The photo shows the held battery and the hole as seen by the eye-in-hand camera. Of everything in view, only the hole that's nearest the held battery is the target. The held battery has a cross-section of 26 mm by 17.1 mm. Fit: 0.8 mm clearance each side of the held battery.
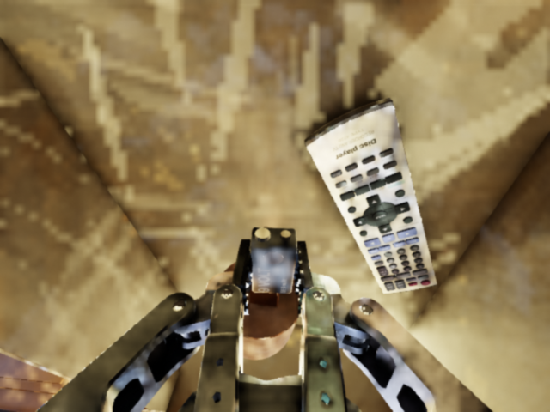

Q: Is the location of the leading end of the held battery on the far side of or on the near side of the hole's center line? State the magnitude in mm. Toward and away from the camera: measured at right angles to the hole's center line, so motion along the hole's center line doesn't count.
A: far side, 3.2 mm

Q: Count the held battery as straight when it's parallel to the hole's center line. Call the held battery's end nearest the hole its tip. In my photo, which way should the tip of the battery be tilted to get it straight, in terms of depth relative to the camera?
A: Away from the camera

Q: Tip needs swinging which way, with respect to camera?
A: Away from the camera.

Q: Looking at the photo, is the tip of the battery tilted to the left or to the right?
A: To the right.

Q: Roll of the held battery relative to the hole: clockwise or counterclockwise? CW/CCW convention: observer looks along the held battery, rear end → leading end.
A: counterclockwise

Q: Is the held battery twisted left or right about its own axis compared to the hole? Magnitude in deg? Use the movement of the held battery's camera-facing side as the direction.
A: right, 5 deg

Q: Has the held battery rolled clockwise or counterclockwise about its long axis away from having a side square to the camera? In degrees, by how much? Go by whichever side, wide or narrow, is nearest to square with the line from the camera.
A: counterclockwise, 1 deg

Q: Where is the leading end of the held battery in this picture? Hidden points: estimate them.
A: (272, 282)

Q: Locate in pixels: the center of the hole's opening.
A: (259, 291)

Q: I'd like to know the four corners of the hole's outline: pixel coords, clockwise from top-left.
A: (243, 276), (280, 282), (278, 307), (237, 301)

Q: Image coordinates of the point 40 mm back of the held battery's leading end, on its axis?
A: (273, 243)

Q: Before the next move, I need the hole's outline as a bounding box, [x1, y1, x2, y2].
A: [237, 276, 280, 307]

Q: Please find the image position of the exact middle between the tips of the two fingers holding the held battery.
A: (273, 253)

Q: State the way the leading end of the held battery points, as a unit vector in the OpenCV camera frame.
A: [-0.03, 0.78, 0.63]

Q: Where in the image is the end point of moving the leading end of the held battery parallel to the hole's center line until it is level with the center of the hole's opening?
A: (270, 288)

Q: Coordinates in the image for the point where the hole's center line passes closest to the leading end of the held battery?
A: (260, 284)
